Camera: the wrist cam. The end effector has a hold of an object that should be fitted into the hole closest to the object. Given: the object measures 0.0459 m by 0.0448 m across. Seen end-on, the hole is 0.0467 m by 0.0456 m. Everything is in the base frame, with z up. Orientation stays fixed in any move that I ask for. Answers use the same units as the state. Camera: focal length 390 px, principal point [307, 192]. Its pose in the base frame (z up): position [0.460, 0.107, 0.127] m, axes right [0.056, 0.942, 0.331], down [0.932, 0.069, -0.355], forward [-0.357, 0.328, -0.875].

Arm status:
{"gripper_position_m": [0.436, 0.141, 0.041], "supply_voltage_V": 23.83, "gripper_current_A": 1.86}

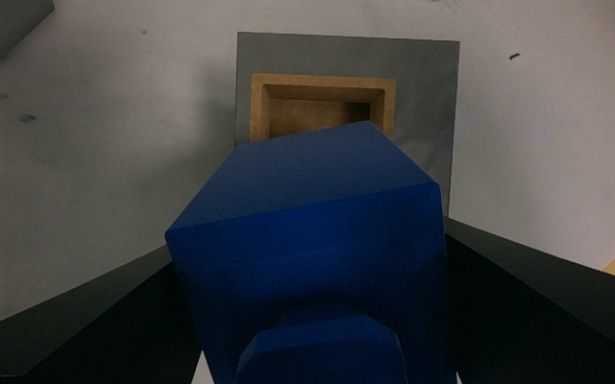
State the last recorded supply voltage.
23.83 V
